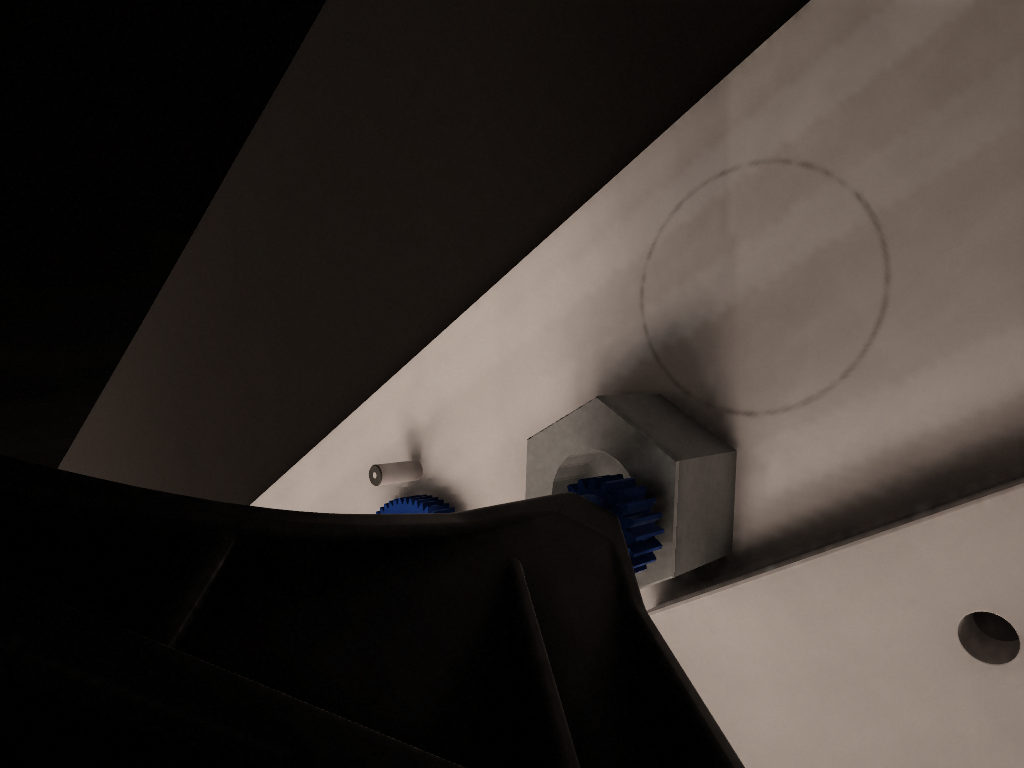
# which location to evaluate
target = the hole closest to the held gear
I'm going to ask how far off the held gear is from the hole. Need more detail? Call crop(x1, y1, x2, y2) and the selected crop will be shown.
crop(490, 380, 780, 670)
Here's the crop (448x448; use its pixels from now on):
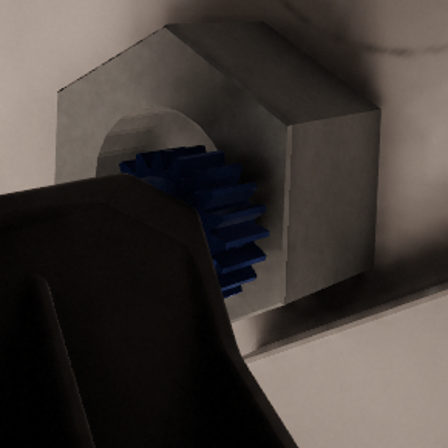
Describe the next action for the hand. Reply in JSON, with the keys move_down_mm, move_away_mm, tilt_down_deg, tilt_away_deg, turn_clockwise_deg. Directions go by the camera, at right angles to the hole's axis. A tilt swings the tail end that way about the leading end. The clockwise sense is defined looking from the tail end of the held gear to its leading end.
{"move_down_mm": -6.3, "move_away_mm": 9.5, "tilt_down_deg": 1, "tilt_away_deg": 0, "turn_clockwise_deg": 0}
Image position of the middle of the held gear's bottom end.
(202, 221)
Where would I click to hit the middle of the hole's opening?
(158, 188)
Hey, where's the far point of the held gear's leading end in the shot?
(144, 235)
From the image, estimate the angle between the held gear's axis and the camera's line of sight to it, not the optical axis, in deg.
36°
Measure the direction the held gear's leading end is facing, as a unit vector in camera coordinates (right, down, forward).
[0.69, 0.01, 0.72]
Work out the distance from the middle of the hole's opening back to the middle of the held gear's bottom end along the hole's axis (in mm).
4.4 mm
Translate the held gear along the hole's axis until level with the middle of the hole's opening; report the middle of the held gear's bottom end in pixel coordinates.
(219, 217)
